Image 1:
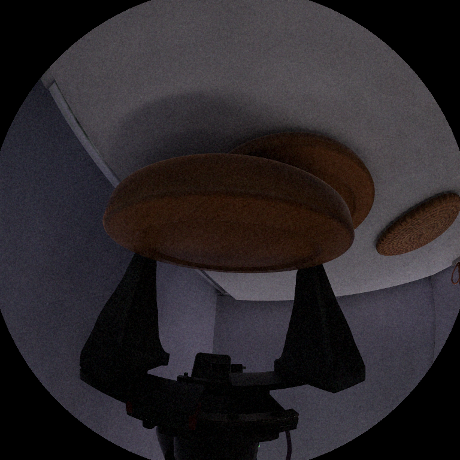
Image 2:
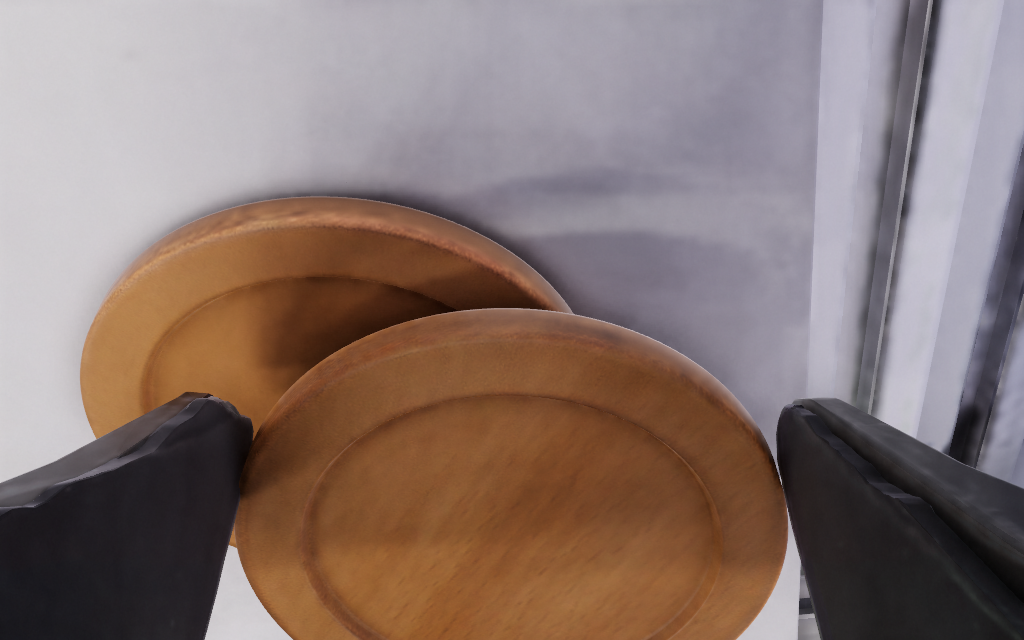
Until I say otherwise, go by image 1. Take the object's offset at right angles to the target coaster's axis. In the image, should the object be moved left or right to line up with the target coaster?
Right
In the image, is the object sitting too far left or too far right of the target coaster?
Left
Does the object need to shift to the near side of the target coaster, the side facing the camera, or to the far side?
far
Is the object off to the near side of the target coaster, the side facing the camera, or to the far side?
near
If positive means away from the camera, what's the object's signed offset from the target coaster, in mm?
-13.3 mm
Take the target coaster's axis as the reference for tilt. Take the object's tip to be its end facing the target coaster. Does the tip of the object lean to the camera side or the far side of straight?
It leans to the camera side, by 7°.
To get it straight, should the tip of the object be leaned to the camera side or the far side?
Lean it 7° to the far side.
